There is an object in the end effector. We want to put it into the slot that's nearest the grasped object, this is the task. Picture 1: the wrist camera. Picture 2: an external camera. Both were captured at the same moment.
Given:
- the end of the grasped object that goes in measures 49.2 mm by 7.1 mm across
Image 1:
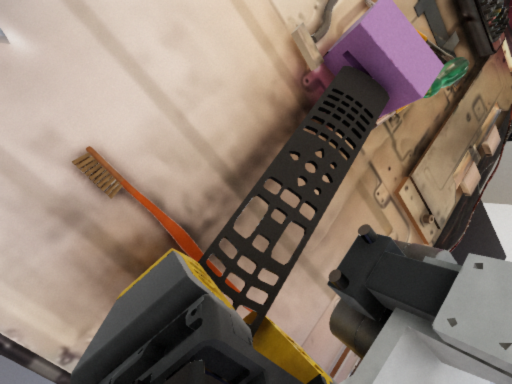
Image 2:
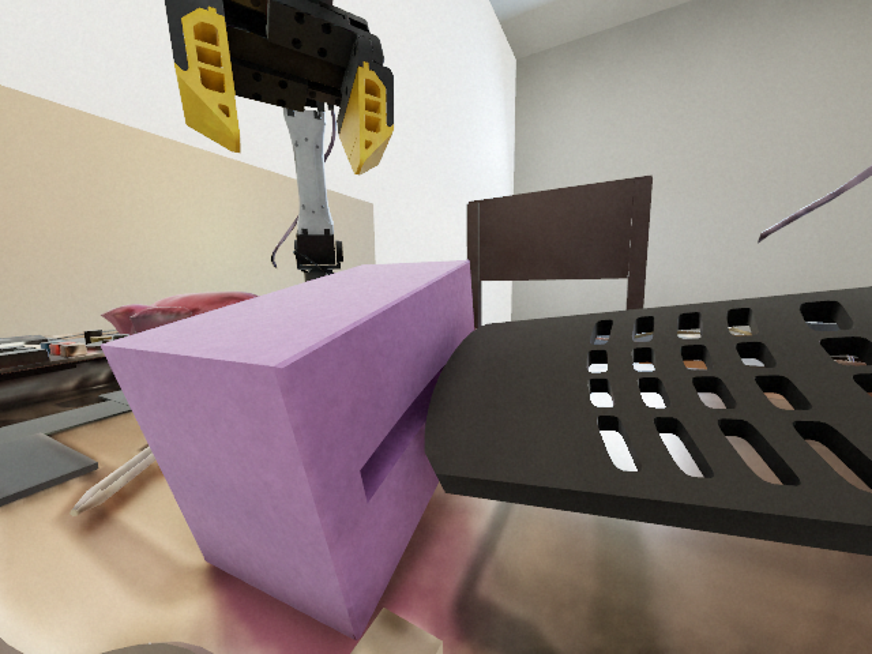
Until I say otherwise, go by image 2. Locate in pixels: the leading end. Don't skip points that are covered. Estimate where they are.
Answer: [442, 389]
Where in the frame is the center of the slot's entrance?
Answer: [423, 407]
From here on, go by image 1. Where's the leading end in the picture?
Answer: [367, 79]
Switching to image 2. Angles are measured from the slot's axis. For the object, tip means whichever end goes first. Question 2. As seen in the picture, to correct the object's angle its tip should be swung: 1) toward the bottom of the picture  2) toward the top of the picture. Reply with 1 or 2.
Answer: 2
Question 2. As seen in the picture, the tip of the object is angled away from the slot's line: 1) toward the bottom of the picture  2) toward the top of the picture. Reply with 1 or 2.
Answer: 1
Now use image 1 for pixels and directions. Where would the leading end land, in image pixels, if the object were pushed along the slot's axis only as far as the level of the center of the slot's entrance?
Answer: [369, 77]
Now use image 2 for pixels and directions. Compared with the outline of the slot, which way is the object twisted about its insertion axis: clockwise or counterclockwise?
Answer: It's twisted counterclockwise.
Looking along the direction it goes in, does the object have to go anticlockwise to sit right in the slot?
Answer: No
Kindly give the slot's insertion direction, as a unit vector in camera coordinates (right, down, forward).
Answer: [-0.91, -0.04, 0.40]
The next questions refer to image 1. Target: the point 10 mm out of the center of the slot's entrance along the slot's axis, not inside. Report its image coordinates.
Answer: [358, 80]
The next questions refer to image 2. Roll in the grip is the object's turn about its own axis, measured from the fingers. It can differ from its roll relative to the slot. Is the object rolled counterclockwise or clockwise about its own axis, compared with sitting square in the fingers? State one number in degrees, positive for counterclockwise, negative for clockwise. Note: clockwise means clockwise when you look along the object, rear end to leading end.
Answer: 26
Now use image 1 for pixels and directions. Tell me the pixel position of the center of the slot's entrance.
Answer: [363, 73]
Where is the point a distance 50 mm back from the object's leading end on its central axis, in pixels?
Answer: [345, 114]
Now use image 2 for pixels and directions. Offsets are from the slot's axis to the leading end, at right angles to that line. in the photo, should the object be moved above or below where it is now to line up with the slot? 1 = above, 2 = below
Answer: 2
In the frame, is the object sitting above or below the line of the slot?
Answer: Above
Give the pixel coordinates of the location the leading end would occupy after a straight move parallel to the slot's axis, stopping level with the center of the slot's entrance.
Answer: [431, 387]
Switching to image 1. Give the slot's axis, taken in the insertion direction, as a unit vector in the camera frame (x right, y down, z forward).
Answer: [0.59, -0.74, 0.31]
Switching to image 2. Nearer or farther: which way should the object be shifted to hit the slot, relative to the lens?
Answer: Nearer
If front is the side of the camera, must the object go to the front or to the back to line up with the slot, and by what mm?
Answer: To the front, 3.2 mm.
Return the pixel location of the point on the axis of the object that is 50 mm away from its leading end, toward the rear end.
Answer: [682, 387]
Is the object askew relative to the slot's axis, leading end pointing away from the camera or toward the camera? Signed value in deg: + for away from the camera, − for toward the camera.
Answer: 4
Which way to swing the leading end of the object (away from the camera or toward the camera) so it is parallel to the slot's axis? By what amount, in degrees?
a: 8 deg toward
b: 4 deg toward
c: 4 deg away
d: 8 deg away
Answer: b
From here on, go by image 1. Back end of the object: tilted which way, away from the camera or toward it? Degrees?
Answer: Toward the camera, 7°
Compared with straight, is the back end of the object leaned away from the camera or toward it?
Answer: Toward the camera
